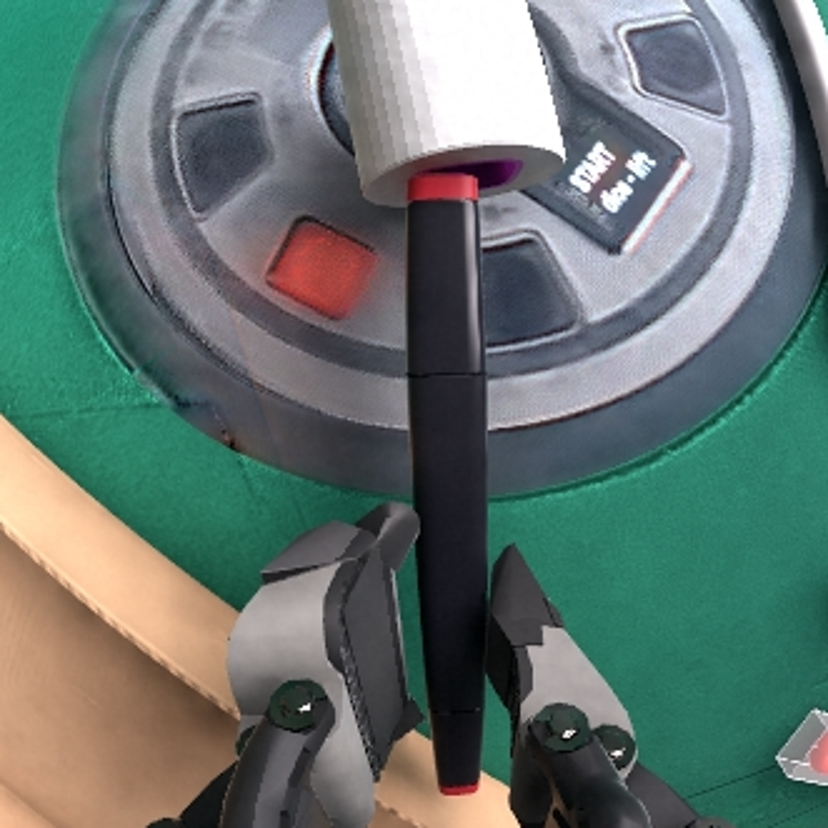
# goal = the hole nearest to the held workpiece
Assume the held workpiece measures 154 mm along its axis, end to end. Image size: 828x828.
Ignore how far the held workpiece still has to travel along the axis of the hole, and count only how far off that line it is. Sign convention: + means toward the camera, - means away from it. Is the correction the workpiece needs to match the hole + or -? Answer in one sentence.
The correction is -.
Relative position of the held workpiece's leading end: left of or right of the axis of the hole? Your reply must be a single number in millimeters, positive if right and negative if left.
-4.3
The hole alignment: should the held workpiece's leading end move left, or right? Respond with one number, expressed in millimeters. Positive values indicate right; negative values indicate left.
4.3
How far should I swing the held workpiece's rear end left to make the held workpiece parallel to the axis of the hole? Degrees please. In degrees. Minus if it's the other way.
-9
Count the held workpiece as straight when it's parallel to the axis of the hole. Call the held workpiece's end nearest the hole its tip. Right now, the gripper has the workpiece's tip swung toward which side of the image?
Right
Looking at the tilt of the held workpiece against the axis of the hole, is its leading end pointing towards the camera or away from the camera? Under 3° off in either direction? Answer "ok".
Towards
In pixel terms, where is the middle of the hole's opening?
[464, 178]
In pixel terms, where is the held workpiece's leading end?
[440, 178]
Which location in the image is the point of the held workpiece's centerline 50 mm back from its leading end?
[447, 434]
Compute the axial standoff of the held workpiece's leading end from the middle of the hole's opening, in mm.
1.2 mm
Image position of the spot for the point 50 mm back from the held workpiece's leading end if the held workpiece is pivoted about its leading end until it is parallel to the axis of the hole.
[488, 435]
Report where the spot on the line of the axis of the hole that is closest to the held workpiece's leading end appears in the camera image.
[465, 184]
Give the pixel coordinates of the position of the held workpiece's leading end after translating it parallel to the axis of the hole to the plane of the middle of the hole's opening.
[439, 173]
